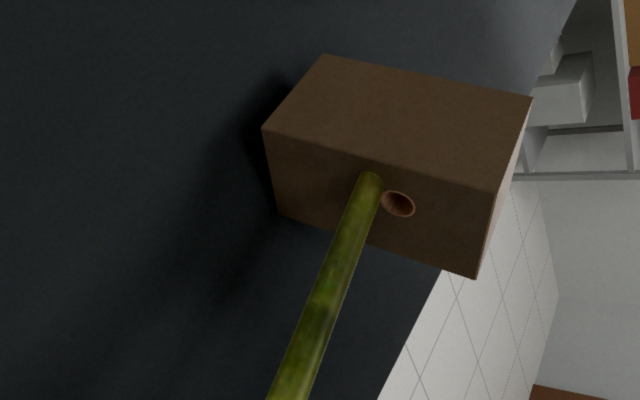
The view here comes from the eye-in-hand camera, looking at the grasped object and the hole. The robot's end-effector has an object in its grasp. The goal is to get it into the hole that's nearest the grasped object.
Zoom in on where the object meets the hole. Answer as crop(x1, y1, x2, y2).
crop(280, 70, 480, 270)
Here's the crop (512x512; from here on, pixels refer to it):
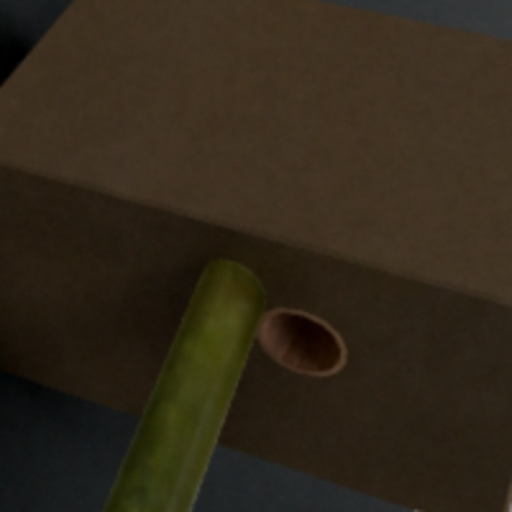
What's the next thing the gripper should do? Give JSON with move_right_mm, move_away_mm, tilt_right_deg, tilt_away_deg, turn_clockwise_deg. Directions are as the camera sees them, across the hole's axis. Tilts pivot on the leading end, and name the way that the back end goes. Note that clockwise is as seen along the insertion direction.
{"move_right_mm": 8.7, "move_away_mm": 4.1, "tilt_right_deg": -5, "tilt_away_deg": 3, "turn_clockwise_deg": 0}
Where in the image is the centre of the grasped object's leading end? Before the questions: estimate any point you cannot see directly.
(236,283)
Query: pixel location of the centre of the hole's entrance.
(300,342)
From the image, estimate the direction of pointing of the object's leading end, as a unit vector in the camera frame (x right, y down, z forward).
[0.36, -0.69, 0.63]
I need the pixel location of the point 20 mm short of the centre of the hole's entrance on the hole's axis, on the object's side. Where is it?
(225,487)
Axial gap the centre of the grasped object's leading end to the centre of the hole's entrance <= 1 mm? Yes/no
Yes
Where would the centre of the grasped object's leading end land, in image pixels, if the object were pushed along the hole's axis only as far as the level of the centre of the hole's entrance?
(238,279)
